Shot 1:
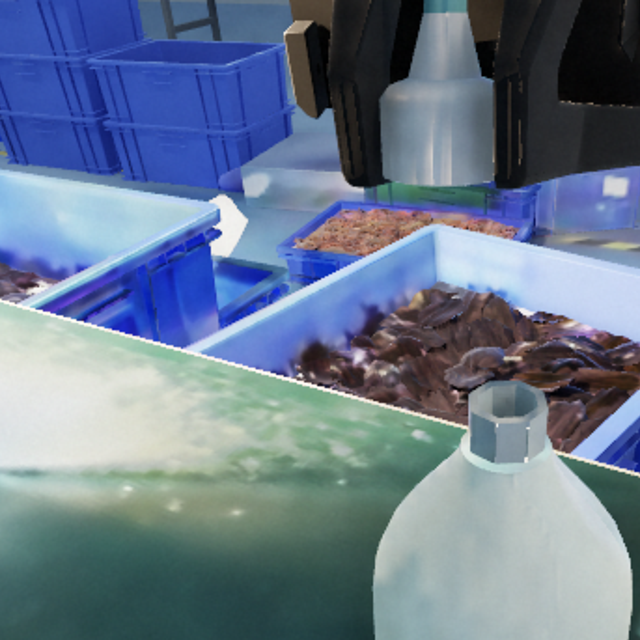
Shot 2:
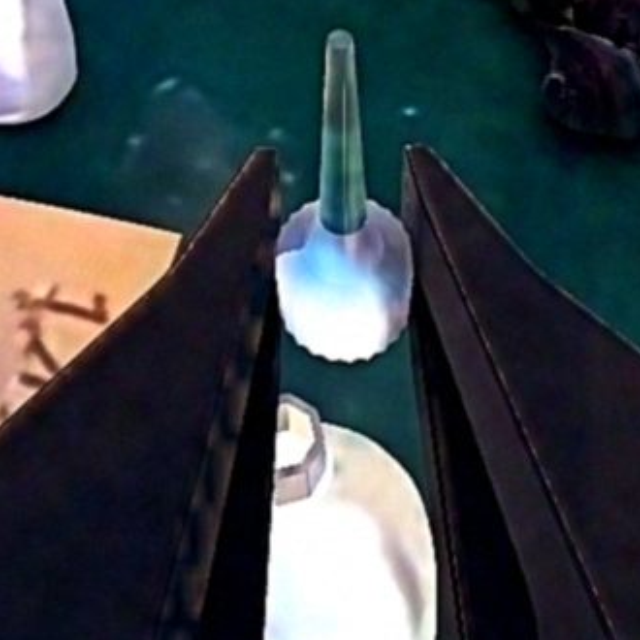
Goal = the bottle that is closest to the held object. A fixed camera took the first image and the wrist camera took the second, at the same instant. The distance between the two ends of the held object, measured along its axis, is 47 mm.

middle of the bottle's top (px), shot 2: (281, 435)
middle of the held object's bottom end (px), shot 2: (344, 295)
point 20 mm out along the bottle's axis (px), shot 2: (273, 355)
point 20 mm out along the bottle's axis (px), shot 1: (512, 278)
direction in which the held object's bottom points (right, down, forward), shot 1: [0.02, 0.87, 0.49]

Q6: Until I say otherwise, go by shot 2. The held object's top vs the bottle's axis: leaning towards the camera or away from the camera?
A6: towards

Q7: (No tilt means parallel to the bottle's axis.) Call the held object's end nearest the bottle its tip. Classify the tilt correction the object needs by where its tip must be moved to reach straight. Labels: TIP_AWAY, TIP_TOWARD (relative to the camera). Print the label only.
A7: TIP_TOWARD
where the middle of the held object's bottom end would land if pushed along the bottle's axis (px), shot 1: (447, 393)

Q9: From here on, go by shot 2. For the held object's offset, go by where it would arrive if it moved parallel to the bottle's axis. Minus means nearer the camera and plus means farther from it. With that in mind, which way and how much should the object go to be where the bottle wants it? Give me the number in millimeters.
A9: +1 mm

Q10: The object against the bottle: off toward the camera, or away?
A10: toward the camera
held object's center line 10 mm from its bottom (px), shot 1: (444, 91)
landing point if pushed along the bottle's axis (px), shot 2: (347, 438)
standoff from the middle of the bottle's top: 34 mm
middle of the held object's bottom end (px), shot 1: (444, 175)
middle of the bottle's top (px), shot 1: (507, 401)

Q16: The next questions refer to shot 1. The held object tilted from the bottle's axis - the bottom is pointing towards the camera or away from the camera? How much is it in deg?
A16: 8° towards
